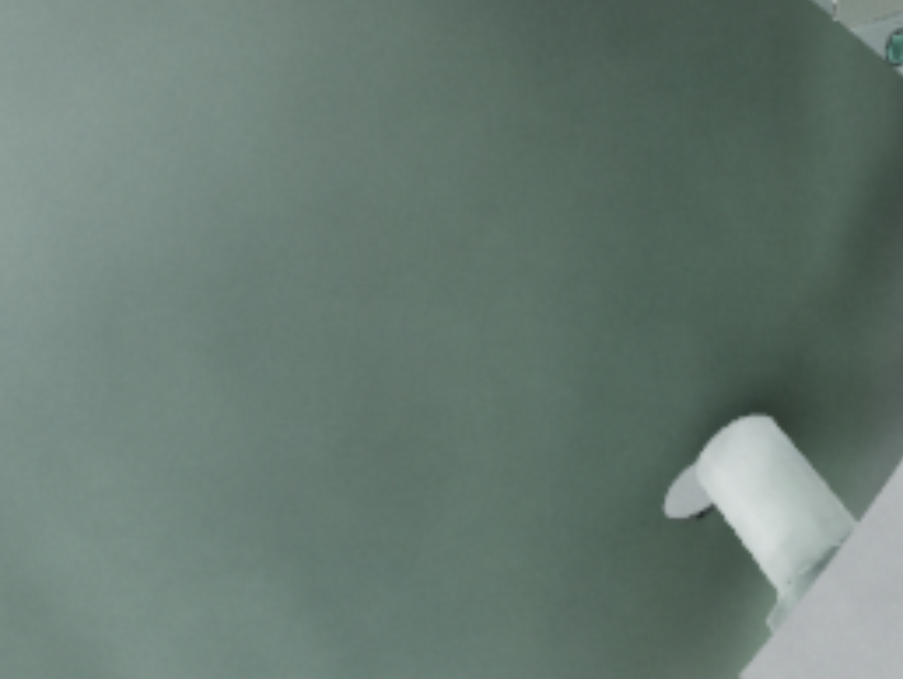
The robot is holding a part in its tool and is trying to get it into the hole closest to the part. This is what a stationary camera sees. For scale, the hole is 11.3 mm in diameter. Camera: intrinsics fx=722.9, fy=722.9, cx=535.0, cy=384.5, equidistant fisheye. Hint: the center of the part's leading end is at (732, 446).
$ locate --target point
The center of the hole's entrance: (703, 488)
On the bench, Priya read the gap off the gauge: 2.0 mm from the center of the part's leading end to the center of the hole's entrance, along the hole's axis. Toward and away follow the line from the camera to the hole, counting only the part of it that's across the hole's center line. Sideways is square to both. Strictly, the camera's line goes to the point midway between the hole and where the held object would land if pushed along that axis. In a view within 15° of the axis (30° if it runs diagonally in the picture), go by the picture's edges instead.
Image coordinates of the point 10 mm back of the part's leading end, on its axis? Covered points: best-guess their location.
(782, 510)

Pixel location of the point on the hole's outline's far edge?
(719, 505)

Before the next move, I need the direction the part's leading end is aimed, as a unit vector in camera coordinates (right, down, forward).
[-0.41, -0.66, 0.63]

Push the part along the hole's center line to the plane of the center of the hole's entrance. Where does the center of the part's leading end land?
(723, 436)

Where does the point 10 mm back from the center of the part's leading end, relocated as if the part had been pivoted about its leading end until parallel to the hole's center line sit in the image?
(784, 502)

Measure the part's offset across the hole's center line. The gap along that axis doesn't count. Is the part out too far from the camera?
No

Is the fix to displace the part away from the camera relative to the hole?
Yes

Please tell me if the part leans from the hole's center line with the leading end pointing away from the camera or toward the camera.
Toward

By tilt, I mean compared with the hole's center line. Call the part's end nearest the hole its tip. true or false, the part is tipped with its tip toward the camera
true

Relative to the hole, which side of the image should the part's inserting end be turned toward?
Left

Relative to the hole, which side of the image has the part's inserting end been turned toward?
Right

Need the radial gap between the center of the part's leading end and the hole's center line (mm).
8
